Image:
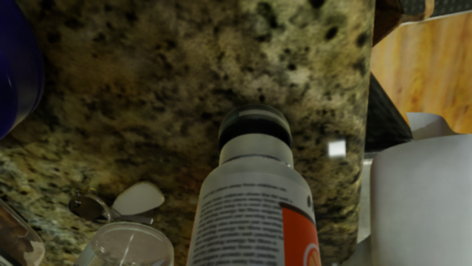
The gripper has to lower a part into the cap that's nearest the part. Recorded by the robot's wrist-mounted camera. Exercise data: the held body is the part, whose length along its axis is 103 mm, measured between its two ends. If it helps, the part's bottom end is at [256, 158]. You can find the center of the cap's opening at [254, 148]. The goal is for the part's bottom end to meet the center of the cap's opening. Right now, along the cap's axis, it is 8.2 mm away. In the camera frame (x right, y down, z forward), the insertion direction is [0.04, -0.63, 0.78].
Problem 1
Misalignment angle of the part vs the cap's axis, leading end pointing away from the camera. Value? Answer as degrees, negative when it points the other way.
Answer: -6.2

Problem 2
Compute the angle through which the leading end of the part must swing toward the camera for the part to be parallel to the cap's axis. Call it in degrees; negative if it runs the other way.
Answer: -6.2

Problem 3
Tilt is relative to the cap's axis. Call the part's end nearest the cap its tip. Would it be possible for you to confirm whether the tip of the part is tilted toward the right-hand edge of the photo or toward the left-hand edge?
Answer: It is tilted toward the right-hand edge.
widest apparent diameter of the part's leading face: 72 px
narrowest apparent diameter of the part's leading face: 46 px
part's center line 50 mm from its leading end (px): [253, 258]
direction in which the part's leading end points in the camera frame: [0.07, -0.71, 0.70]
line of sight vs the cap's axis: 42.1°
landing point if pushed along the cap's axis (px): [255, 147]
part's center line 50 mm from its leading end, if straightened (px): [258, 251]
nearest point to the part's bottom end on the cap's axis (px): [254, 159]
